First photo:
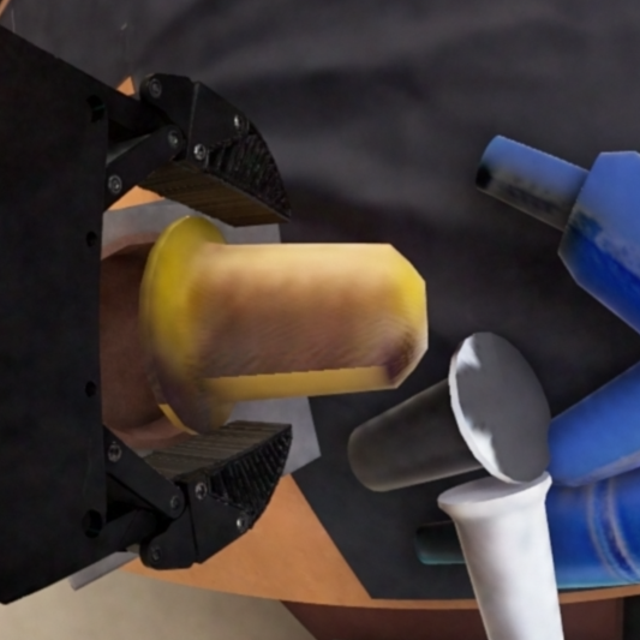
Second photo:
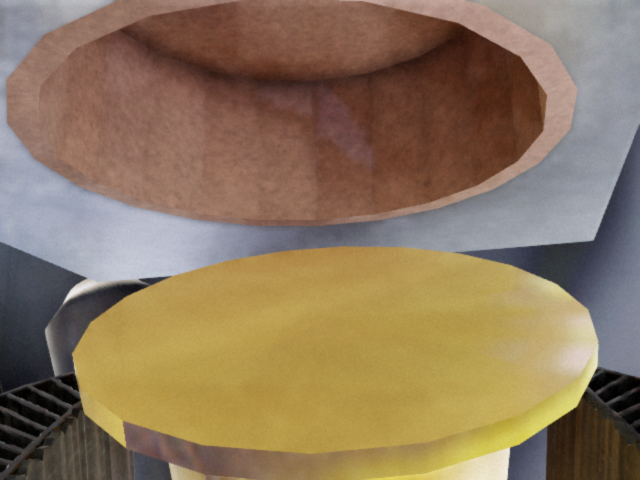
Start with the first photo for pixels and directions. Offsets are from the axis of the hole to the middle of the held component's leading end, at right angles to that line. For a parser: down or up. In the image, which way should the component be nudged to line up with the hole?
down
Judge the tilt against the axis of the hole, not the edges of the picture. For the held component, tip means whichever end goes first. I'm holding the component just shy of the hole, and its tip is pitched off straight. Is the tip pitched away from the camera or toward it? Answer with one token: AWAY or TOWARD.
TOWARD
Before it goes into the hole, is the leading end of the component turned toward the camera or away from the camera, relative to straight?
toward
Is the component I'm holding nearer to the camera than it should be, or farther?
It's farther than it should be.
